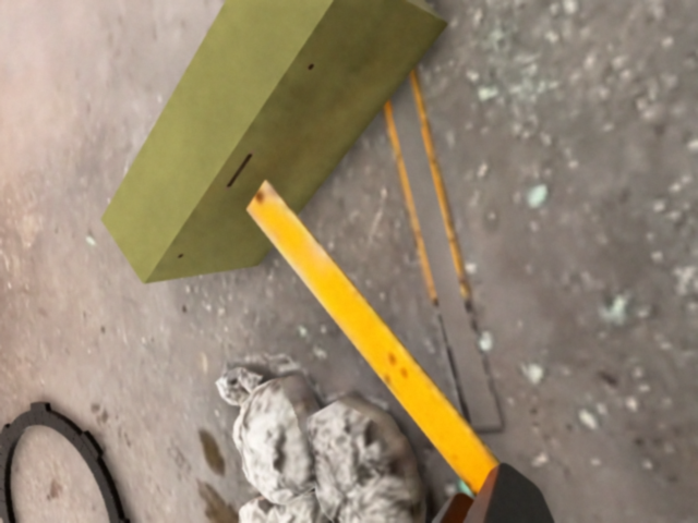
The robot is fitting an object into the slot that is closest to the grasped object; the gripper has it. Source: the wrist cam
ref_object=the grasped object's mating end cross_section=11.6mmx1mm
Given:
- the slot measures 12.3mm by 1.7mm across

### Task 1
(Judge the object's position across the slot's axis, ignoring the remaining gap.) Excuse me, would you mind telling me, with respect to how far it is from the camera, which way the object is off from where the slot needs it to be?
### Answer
Too far from the camera
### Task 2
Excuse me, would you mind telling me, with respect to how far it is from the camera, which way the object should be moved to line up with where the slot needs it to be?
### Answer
Nearer the camera
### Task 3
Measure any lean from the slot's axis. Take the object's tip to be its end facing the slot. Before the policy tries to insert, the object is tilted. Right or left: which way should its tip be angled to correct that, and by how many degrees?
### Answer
Right, 2 degrees
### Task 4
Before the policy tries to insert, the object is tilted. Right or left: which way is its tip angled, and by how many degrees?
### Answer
Left, 2 degrees
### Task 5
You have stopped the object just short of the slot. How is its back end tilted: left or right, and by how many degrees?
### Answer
Right, 2°
